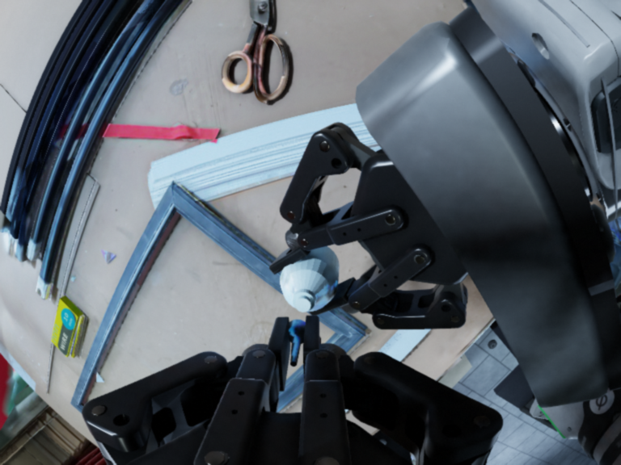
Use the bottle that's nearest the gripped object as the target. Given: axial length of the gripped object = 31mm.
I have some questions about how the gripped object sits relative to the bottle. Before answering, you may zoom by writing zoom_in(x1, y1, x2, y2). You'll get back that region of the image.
zoom_in(240, 270, 340, 370)
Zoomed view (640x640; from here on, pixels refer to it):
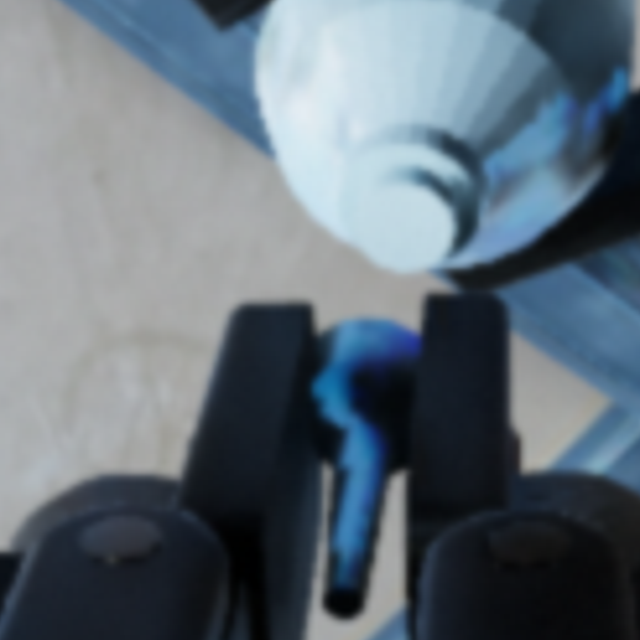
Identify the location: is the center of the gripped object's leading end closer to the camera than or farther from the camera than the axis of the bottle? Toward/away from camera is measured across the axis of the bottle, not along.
Farther
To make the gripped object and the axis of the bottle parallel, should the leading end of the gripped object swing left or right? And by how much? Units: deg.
Right, 1°
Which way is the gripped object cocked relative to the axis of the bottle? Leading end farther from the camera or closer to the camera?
Farther
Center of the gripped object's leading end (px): (371, 386)
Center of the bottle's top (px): (404, 228)
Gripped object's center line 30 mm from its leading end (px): (339, 586)
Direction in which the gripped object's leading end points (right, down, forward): [0.04, -0.19, 0.98]
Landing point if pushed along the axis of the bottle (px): (391, 294)
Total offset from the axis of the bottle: 6.9 mm
